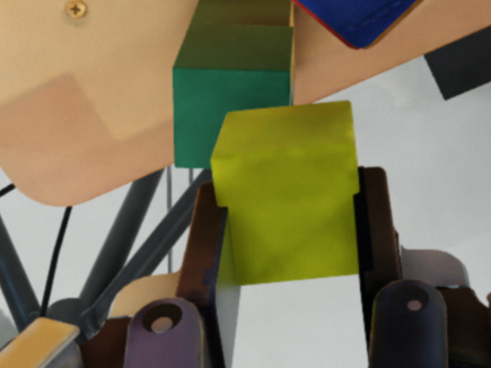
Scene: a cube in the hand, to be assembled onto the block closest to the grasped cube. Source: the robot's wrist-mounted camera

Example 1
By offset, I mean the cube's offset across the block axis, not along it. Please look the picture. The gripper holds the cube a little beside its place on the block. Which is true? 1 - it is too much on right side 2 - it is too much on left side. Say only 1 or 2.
1
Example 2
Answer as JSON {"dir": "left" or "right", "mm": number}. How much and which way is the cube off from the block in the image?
{"dir": "right", "mm": 16.9}
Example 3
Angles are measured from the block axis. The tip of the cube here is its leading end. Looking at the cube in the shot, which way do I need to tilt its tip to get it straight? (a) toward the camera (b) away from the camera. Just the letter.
a
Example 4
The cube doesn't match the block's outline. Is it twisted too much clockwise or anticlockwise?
anticlockwise
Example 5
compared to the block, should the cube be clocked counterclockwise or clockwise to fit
clockwise
